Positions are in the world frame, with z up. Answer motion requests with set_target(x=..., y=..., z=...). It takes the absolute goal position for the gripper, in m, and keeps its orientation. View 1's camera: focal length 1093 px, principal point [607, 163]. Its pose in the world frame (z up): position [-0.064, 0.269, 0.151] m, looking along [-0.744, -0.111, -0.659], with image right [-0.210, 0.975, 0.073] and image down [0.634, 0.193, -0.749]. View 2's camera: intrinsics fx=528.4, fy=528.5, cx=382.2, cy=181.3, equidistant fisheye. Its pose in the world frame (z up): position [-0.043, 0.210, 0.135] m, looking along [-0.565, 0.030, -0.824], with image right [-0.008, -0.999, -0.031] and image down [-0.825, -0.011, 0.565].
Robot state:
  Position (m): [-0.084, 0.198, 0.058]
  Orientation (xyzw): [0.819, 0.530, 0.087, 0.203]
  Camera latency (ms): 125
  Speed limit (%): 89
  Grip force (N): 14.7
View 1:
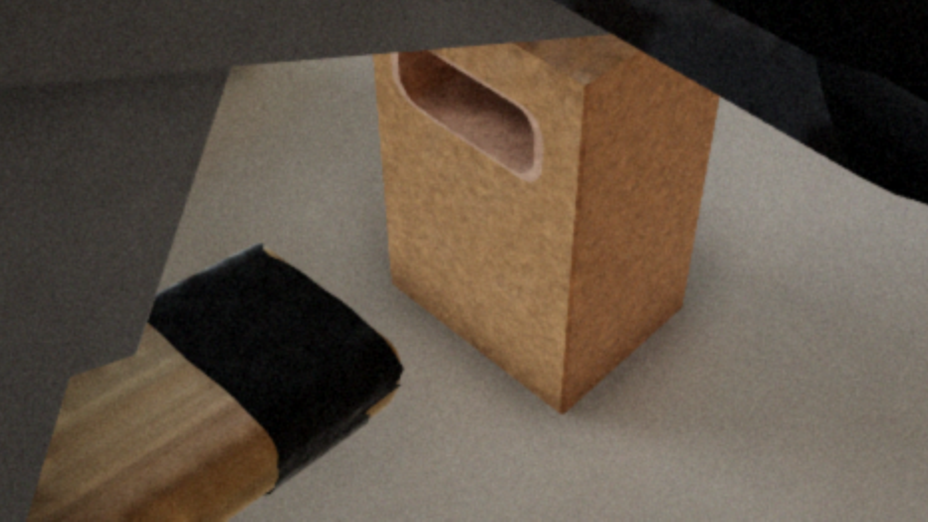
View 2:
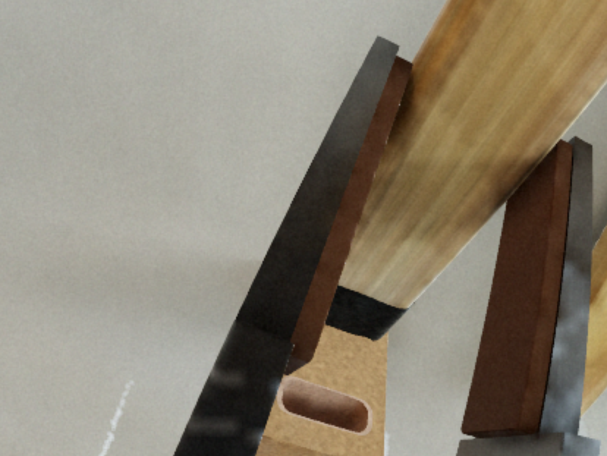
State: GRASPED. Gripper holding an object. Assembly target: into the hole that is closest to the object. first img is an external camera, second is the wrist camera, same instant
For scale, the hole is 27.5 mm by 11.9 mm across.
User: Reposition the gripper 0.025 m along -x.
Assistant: set_target(x=-0.109, y=0.198, z=0.058)
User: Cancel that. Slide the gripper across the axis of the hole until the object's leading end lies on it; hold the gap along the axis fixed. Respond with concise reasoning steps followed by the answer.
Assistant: Now at [-0.084, 0.198, 0.058]
Move by [-0.006, -0.012, 0.005]
x: -0.084 - 0.006 = -0.090
y: 0.198 - 0.012 = 0.186
z: 0.058 + 0.005 = 0.063
Answer: set_target(x=-0.090, y=0.186, z=0.063)
